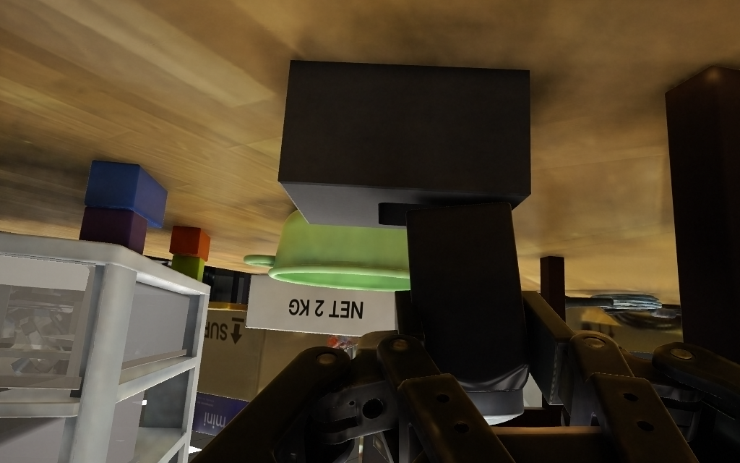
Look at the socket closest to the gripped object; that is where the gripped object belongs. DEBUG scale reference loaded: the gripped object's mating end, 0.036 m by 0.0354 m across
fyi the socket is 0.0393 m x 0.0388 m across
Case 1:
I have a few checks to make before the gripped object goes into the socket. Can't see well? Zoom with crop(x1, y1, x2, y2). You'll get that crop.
crop(290, 40, 680, 430)
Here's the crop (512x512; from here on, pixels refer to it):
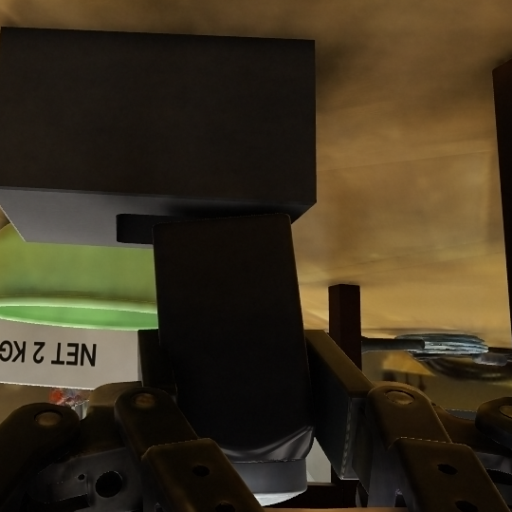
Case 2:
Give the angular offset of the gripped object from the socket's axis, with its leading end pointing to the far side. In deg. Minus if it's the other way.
+3
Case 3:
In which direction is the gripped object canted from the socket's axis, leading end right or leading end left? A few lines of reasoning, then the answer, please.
Leading end at [220, 236]
50 mm back along its center line: [233, 418]
If it were straight, that would be at [216, 418]
The difference has a component of 16.7 px right
At about 3.85 px/mm, that's 16.7 / 3.85 = 4.3 mm
Its rear end leans asin(4.3 / 50) = 5° that way, so its leading end points left
Answer: Left
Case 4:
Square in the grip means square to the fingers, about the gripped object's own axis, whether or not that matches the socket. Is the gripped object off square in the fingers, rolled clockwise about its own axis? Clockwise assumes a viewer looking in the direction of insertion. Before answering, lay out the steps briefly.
Across its leading end, its midline runs from [158, 240] to [285, 231]
Square in the fingers, that would run from [158, 237] to [283, 234]
So it's rolled about 11° counterclockwise
Answer: No
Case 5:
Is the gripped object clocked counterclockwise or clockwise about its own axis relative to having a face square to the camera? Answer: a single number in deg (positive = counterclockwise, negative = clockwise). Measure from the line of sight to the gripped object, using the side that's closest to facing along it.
0
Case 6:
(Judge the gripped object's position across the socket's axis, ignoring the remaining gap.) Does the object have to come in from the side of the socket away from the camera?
No
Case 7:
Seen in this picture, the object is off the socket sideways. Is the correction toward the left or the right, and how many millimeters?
Toward the left, 12.3 mm
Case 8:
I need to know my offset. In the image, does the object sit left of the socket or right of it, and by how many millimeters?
Right of it, 12.3 mm
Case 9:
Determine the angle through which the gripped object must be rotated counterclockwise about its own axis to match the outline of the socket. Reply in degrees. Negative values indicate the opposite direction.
-11
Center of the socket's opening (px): [179, 232]
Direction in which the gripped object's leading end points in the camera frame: [-0.02, -0.97, 0.26]
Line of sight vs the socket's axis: 76°
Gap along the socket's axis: 4.2 mm
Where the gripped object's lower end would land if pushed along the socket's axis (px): [221, 222]
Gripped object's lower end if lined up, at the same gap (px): [178, 245]
